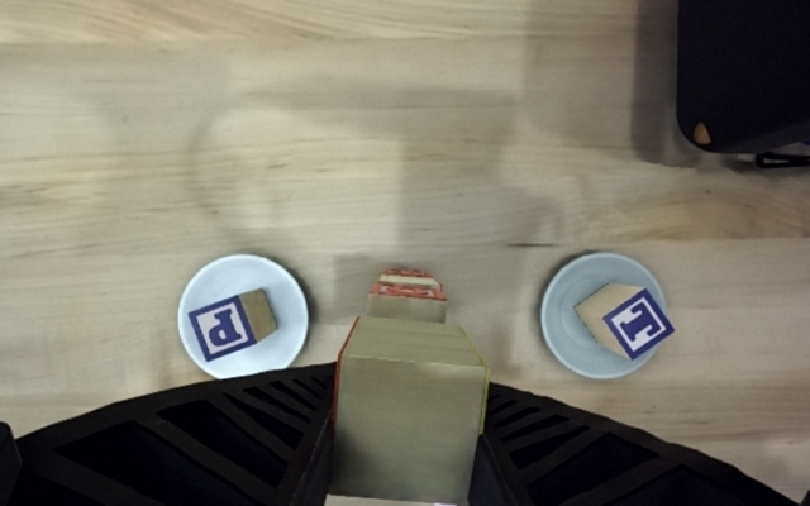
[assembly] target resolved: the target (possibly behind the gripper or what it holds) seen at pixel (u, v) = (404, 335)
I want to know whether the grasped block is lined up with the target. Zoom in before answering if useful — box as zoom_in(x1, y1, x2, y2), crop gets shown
zoom_in(270, 210, 530, 470)
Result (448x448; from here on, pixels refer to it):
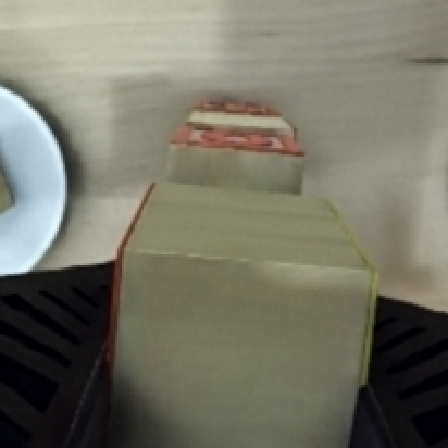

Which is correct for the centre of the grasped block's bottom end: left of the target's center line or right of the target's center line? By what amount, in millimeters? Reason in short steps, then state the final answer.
Leading end at [232, 272], target at [231, 216]
Gap along the axis ≈ 22.2 mm
Pushed straight on, it lands at [230, 230]
Its miss has a component of 1.1 px left
Scale that way ≈ 4.68 px/mm
Offset = 1.1 / 4.68 = 0.2 mm
So: Left, 0.2 mm

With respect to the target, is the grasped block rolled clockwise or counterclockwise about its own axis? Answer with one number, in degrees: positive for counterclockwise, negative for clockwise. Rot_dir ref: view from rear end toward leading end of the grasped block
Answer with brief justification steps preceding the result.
Across its leading end, its midline runs from [144, 264] to [319, 280]
Matched to the target, that would run from [144, 264] to [319, 279]
So it's rolled about 0°
So: 0

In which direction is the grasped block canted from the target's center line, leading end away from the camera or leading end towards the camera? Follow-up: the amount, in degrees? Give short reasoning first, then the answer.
If it were straight, the grasped block would be seen about 22° from end-on
It's seen about 24° from end-on
Its rear end leans 24 - 22 = 2° away from the camera, so its leading end points towards the camera
So: Towards, 2°

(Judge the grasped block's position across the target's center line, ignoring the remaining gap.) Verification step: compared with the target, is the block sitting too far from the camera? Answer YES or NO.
YES

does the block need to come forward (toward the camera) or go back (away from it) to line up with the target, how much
forward, 3.2 mm

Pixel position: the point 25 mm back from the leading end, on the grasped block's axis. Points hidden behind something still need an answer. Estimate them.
[235, 362]

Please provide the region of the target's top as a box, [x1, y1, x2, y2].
[156, 139, 306, 292]

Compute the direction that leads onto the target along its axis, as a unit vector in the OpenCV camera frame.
[-0.01, -0.01, 1.00]

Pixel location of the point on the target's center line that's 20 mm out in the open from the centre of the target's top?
[232, 249]
